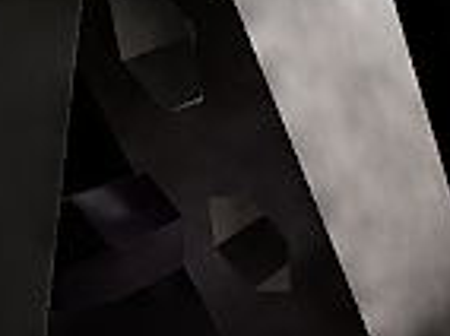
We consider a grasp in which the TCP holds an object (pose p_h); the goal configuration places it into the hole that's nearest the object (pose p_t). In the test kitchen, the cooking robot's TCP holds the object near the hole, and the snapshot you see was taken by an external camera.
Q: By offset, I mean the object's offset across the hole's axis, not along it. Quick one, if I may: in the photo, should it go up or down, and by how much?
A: Down, 8.0 mm
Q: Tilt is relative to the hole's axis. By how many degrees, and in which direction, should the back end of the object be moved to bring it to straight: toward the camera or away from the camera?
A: 6°, away from the camera
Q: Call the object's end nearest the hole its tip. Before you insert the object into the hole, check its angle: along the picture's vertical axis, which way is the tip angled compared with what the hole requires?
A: Down
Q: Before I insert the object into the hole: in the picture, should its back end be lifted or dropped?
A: Dropped
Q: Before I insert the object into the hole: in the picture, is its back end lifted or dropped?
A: Lifted
